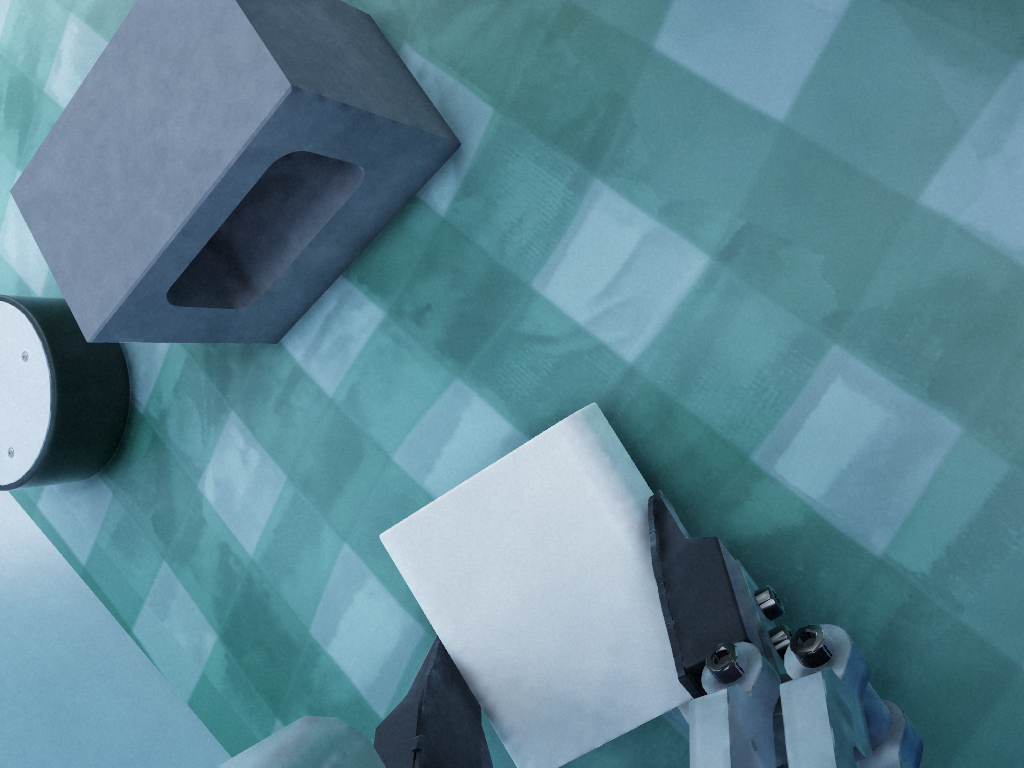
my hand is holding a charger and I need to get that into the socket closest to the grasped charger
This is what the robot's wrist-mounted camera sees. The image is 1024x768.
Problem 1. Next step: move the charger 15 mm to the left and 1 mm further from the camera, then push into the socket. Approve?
Not yet. Tilt the charger's tail end 12° nearer to the camera, pivoting on its leading end. Roll it 11° anticlockwise, as seen from its tail end. Then make that move, and guide it straight in.
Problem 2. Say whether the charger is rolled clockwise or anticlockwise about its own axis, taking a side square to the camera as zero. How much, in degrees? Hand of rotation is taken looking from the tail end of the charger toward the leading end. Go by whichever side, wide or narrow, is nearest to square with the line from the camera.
anticlockwise, 19°
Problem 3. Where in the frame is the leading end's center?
(488, 467)
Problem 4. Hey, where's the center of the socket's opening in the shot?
(266, 236)
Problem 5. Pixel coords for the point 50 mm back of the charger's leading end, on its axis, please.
(611, 667)
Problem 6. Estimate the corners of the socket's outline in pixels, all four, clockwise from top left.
(286, 145), (374, 169), (249, 310), (155, 305)
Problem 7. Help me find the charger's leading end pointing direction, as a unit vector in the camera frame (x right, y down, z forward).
[-0.53, -0.85, 0.08]
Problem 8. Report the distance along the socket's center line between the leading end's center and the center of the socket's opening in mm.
77 mm
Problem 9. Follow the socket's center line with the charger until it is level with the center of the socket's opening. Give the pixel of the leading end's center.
(320, 203)
